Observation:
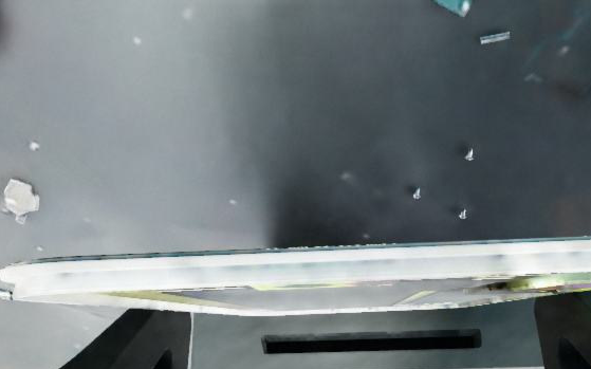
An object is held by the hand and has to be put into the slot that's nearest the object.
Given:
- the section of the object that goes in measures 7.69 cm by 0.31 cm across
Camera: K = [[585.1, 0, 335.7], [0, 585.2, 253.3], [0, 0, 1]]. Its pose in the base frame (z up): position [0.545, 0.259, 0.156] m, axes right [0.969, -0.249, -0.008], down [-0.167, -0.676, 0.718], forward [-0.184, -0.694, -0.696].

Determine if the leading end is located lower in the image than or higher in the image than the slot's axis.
Higher

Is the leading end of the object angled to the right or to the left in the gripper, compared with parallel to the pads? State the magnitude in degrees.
1° left

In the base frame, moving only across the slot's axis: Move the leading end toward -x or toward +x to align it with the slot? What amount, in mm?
3.7 mm +x

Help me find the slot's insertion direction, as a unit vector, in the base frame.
[-0.20, -0.88, -0.42]

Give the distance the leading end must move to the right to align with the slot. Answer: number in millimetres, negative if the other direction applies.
5.0

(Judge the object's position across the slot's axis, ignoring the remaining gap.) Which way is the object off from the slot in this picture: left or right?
left

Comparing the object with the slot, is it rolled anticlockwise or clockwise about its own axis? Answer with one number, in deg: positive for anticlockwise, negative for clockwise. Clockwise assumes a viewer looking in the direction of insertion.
1

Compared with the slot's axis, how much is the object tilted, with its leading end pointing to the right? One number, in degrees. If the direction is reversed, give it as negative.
-1

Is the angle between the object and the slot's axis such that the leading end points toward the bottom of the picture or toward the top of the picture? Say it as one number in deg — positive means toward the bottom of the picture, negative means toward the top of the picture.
-12

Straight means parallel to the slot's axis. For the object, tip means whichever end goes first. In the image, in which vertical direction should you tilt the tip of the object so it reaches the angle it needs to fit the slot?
Down

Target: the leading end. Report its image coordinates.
(357,308)

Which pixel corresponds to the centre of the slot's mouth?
(371,341)

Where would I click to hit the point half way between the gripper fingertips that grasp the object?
(361,291)

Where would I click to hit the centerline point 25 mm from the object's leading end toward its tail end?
(358,306)

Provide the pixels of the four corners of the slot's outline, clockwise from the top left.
(261,335), (479,328), (482,348), (260,354)

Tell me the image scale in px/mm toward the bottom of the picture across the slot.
2.7

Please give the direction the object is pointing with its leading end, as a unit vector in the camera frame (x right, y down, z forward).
[0.01, 0.12, 0.99]

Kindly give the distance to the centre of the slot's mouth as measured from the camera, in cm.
21.7 cm

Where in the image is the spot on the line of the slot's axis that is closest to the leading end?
(371,340)

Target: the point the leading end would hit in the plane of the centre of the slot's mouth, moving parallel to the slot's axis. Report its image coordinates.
(357,309)

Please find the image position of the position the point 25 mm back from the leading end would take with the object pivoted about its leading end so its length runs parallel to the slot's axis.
(357,289)
